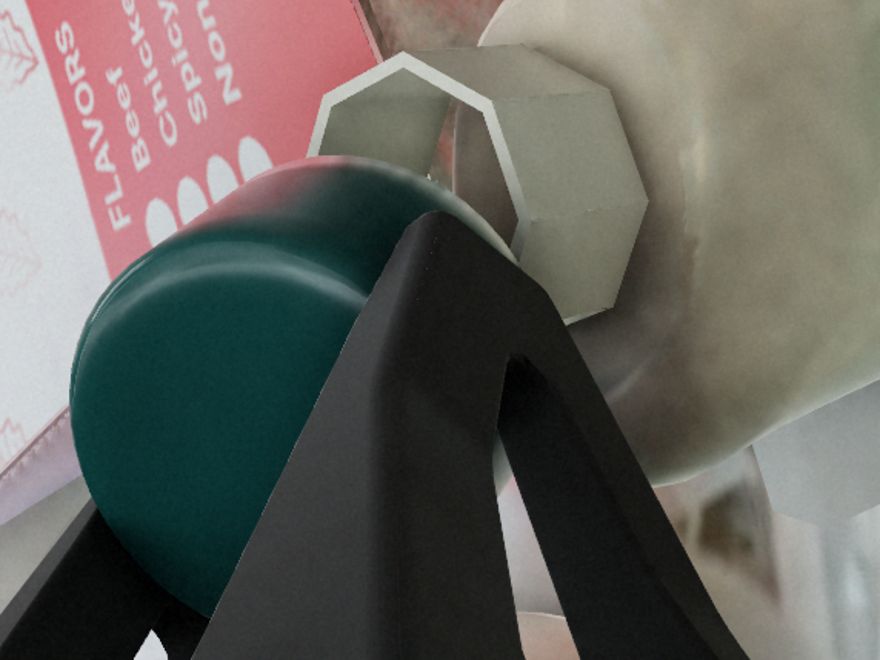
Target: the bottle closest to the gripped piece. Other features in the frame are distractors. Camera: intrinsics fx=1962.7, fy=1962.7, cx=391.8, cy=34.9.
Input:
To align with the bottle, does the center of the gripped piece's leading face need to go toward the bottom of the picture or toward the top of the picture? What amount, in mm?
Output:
up, 11.4 mm
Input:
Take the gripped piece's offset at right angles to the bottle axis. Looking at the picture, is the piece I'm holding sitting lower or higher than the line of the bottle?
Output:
lower
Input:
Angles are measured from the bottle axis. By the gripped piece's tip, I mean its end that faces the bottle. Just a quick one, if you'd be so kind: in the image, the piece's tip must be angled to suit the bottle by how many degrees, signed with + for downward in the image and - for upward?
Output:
+15°
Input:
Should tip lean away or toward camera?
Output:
toward
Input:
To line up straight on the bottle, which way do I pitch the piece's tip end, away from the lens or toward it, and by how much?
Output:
Toward the lens, 19°
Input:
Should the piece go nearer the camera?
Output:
No
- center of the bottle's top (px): (405, 210)
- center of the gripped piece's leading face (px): (357, 345)
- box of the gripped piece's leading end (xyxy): [177, 155, 548, 529]
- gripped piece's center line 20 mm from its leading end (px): (268, 437)
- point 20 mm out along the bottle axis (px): (253, 233)
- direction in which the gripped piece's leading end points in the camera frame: [0.34, -0.22, 0.91]
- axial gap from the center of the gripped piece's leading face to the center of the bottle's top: 11.1 mm
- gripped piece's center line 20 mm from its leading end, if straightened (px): (189, 382)
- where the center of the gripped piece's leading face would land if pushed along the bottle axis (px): (438, 327)
